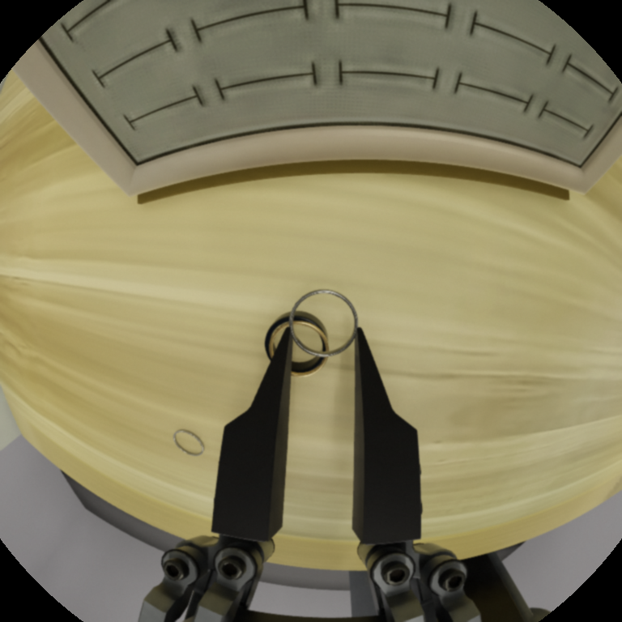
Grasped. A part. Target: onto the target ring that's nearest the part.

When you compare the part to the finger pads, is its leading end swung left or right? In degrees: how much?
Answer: Unclear from this view: probably between 20.0 deg left and 10.0 deg right. I'd look again from closer, or from another side.

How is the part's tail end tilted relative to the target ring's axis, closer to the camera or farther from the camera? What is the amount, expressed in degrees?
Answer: 3.1 deg closer

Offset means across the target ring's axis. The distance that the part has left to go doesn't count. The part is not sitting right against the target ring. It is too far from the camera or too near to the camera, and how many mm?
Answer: Too near to the camera, by 14 mm.

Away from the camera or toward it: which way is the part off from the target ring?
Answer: toward
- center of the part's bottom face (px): (323, 322)
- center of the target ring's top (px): (298, 350)
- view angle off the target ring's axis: 24.6 deg
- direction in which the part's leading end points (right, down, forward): [0.06, -0.21, 0.98]
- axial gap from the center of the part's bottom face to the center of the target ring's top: 7 mm
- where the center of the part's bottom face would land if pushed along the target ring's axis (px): (324, 316)
